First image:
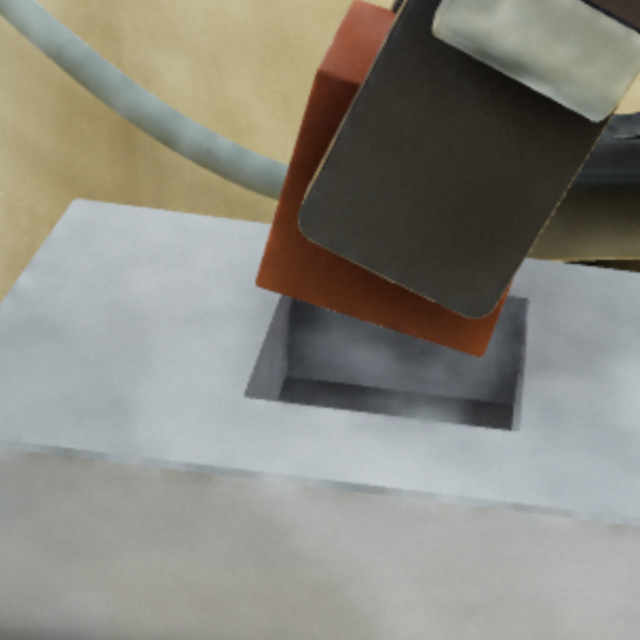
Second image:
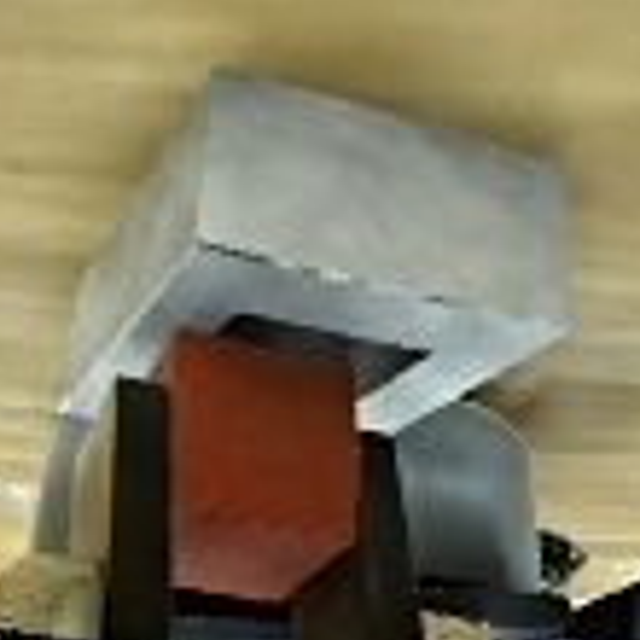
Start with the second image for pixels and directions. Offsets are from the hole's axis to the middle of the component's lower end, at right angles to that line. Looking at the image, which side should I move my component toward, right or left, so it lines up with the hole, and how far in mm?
Right, 8.4 mm
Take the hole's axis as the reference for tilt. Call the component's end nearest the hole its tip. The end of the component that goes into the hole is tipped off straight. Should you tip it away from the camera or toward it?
toward
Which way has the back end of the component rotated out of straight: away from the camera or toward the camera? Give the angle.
Toward the camera, 11.5°
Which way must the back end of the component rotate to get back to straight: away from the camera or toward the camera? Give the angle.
Away from the camera, 11.5°
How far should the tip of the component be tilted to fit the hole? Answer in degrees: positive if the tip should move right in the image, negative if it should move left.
+2.7°
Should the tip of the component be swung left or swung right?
It should be swung right.
